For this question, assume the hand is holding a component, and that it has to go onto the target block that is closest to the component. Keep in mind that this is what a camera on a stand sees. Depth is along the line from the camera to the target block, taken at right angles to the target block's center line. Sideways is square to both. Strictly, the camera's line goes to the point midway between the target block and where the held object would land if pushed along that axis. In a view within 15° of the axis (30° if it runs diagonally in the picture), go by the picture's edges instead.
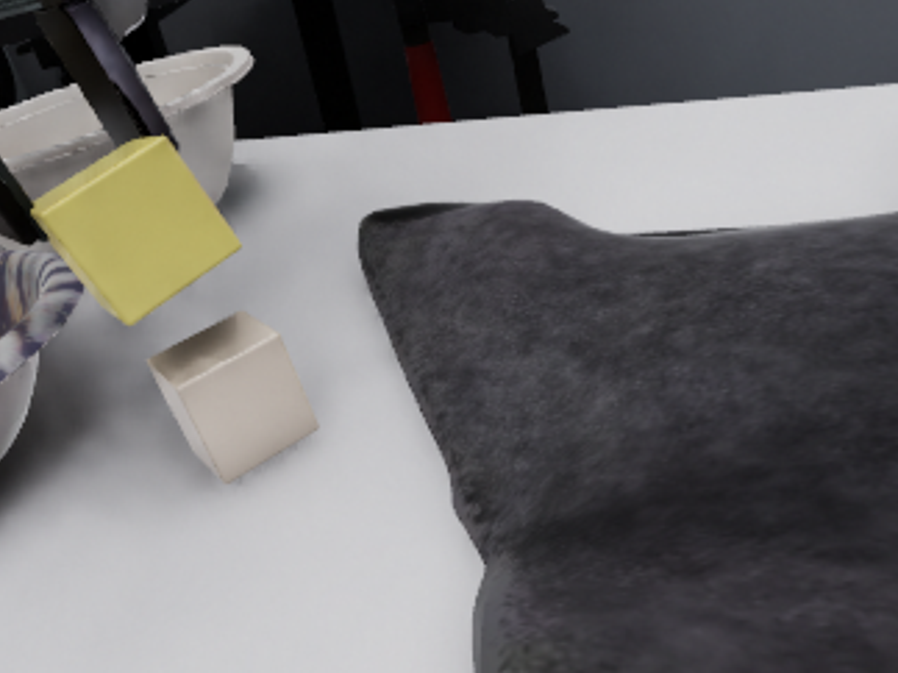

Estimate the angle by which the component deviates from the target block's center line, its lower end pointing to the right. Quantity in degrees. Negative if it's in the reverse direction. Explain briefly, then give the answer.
Lower end at (171, 279)
20 mm back along its center line: (118, 203)
If it were straight, that would be at (135, 197)
The difference has a component of 18.6 px to the left
At about 4.79 px/mm, that's 18.6 / 4.79 = 3.9 mm
Its tail end leans asin(3.9 / 20) = 11° that way, so its lower end points to the right
=> 11
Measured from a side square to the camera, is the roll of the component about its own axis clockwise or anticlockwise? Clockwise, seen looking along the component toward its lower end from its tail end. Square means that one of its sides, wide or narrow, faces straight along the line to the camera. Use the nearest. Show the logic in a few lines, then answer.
Across its lower end, its midline runs from (115, 318) to (224, 242)
Square to the camera, that would run from (113, 316) to (226, 243)
So it's rolled about 8° anticlockwise
=> Anticlockwise
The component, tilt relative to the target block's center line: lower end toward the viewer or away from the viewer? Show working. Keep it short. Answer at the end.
If it were straight, the component would be seen about 70° from end-on
It's seen about 77° from end-on
Its tail end leans 77 - 70 = 7° away from the viewer, so its lower end points toward the viewer
=> Toward
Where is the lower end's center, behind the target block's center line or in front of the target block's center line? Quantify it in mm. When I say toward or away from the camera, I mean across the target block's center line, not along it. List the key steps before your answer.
Lower end at (171, 279), target block at (211, 345)
Gap along the axis ≈ 18.3 mm
Pushed straight on, it lands at (200, 347)
Its miss has a component of 1.9 px away from the viewer
Scale that way ≈ 1.77 px/mm
Offset = 1.9 / 1.77 = 1.1 mm
=> Behind, 1.1 mm
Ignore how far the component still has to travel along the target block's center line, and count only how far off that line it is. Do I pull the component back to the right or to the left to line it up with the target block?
right
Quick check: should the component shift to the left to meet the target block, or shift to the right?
It should shift to the right.
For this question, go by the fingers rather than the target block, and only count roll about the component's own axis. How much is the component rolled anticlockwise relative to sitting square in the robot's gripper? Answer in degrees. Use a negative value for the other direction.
-6
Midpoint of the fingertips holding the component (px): (92, 195)
